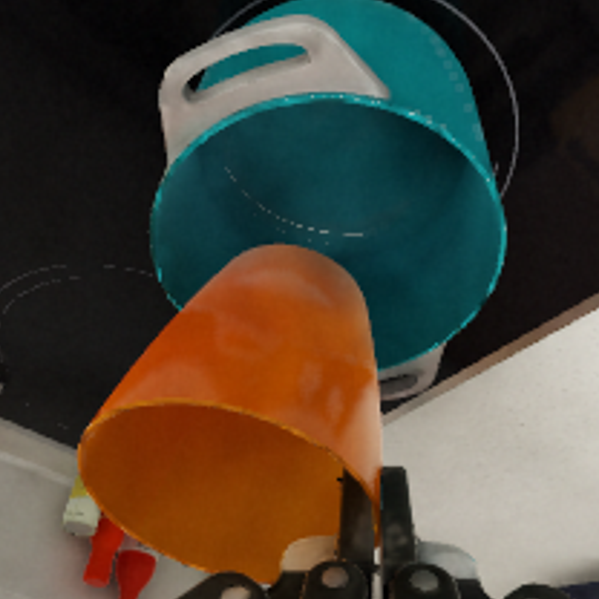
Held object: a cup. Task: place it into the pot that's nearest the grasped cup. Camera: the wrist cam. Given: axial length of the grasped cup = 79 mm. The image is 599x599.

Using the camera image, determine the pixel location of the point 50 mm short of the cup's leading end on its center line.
(253, 421)

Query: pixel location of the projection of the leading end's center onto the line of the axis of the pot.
(321, 287)

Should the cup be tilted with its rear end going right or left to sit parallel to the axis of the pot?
Right

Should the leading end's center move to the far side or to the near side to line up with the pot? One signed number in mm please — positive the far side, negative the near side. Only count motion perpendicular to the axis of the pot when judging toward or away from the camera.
-10.3

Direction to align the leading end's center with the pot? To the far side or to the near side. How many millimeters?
Near side, 10.3 mm

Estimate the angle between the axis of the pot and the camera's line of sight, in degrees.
41.0°

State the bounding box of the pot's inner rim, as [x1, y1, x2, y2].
[154, 103, 499, 374]

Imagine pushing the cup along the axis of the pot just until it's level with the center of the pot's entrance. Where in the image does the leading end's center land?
(293, 287)

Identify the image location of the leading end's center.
(290, 308)

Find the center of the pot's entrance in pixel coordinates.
(323, 266)

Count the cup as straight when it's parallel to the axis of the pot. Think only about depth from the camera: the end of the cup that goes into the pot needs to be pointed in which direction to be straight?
Toward the camera
